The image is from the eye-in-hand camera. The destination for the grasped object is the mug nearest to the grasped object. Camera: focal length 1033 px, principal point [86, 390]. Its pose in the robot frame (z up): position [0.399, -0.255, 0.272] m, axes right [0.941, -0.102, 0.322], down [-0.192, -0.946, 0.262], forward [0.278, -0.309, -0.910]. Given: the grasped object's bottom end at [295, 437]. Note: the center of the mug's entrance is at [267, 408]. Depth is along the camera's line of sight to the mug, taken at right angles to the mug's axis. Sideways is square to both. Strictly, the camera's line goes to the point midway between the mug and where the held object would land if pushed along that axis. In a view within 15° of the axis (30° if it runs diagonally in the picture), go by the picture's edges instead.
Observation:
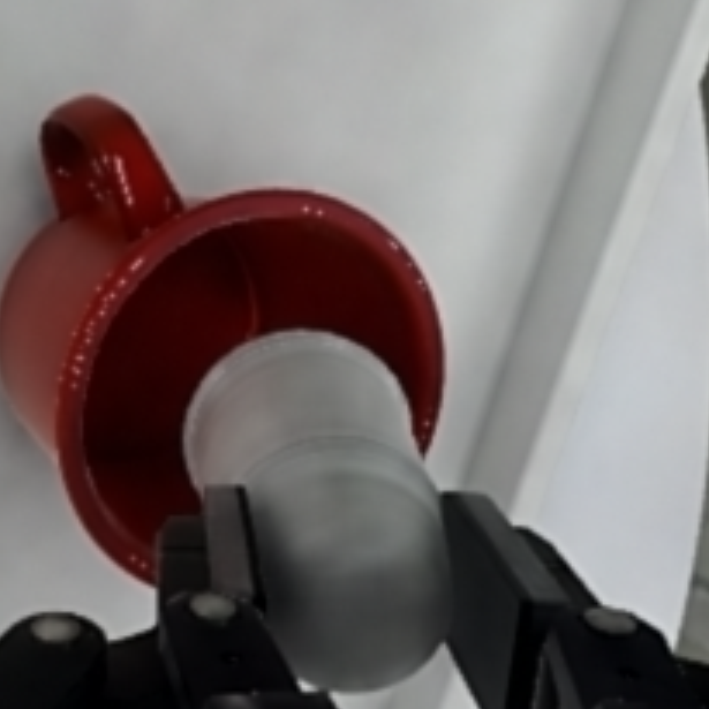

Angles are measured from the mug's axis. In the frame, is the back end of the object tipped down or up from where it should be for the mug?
down
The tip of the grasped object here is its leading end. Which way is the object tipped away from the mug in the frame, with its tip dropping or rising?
rising
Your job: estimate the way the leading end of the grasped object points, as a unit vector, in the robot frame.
[0.38, 0.01, -0.93]
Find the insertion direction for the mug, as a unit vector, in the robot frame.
[0.00, 0.00, -1.00]
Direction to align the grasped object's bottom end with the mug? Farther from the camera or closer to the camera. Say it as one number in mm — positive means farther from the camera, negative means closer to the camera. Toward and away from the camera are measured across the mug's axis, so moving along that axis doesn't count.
-2.9
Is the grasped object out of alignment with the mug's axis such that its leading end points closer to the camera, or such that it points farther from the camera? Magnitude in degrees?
17° farther
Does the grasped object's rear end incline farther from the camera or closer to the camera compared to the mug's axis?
closer
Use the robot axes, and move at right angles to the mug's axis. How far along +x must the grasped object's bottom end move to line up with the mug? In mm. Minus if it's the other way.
-0.9
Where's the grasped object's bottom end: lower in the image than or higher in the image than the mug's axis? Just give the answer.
lower
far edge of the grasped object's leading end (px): [382, 497]
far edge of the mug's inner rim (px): [399, 486]
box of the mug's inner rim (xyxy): [84, 214, 432, 585]
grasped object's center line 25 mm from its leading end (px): [314, 487]
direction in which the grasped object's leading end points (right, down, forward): [0.06, -0.32, 0.95]
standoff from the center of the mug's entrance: 9.8 mm
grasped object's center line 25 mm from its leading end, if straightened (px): [364, 478]
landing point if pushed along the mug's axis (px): [272, 423]
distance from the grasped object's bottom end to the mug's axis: 3.6 mm
